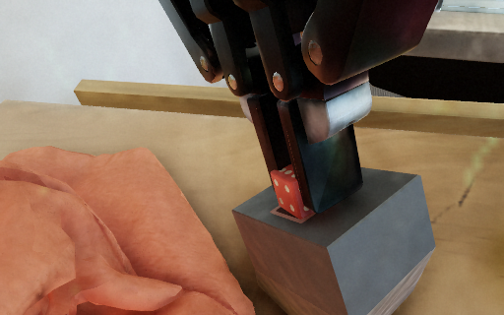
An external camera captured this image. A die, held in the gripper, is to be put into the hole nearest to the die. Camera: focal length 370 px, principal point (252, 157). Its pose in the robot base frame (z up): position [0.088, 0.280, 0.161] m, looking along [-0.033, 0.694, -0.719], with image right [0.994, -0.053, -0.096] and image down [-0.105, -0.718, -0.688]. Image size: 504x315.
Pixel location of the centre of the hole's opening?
(302, 204)

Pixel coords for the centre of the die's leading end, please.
(306, 204)

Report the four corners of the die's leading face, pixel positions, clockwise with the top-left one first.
(278, 206), (310, 190), (335, 202), (300, 221)

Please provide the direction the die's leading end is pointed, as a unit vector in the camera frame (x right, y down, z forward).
[0.26, 0.90, 0.35]

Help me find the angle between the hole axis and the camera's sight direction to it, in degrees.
63 degrees

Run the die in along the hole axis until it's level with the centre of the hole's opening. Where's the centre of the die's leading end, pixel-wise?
(306, 206)

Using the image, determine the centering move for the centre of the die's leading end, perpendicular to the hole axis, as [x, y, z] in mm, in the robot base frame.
[-1.1, 2.0, -1.3]

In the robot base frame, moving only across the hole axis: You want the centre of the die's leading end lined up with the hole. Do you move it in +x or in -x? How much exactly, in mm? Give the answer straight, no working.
-x, 1.1 mm

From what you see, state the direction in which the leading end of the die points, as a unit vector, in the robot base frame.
[0.16, -0.41, -0.90]

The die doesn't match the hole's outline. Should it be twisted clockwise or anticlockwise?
anticlockwise

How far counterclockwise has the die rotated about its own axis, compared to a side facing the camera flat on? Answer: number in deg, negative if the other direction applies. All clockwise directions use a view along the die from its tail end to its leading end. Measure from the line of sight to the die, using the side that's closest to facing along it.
28

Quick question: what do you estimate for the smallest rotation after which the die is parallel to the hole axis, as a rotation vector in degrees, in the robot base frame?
[-3, -3, 1]

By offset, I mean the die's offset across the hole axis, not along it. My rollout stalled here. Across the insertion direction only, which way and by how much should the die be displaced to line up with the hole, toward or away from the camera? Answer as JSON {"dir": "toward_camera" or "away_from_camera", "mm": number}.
{"dir": "away_from_camera", "mm": 2.4}

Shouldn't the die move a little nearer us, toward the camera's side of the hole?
No

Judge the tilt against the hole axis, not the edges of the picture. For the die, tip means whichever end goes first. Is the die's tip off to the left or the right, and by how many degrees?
The left, 3°

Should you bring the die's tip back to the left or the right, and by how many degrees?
The right, 3°

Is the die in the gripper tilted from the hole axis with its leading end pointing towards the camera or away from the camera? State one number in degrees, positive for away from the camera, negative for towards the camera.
3

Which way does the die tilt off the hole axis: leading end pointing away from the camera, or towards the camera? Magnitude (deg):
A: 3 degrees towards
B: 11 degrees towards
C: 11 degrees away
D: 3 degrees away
D

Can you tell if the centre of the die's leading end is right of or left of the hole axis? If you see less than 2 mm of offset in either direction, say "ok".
ok
